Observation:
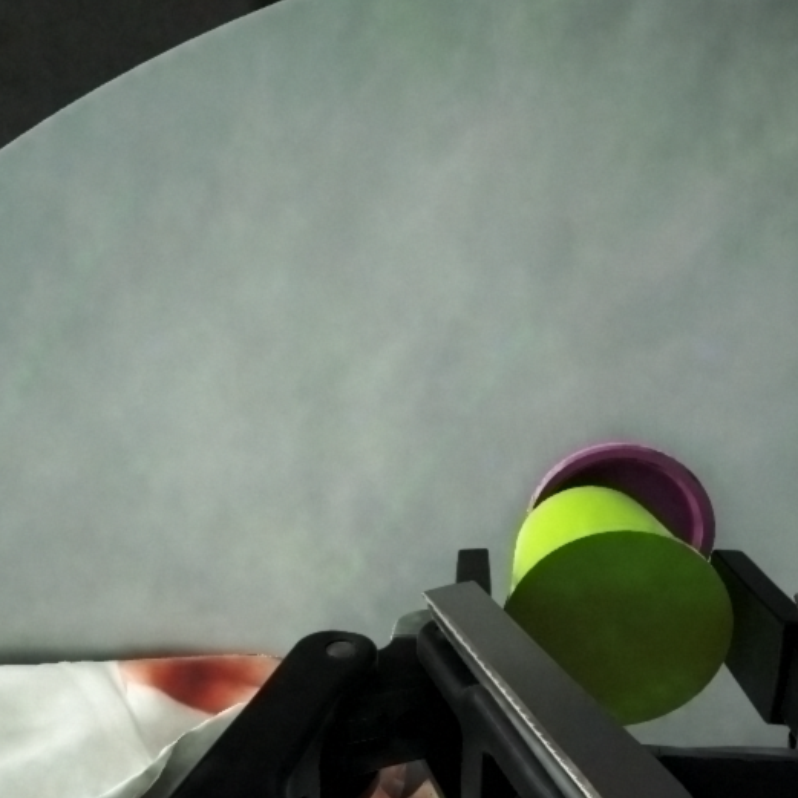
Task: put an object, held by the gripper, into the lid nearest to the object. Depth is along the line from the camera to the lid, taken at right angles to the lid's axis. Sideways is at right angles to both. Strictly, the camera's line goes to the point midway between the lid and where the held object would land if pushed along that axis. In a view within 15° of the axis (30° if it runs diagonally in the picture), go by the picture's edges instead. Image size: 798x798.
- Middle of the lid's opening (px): (619, 532)
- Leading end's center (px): (585, 547)
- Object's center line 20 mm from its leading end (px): (600, 578)
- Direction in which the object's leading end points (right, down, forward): [0.00, -0.28, 0.96]
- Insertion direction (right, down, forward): [0.08, -0.18, 0.98]
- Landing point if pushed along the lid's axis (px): (584, 544)
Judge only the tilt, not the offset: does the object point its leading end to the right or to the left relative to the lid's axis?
Left
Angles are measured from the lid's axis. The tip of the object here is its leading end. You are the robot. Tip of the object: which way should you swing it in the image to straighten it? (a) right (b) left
a
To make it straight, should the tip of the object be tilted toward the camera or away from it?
The tip should be tilted 7° away from the camera.
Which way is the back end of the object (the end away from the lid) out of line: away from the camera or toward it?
Away from the camera
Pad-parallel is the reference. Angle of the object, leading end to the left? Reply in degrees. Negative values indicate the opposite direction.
0
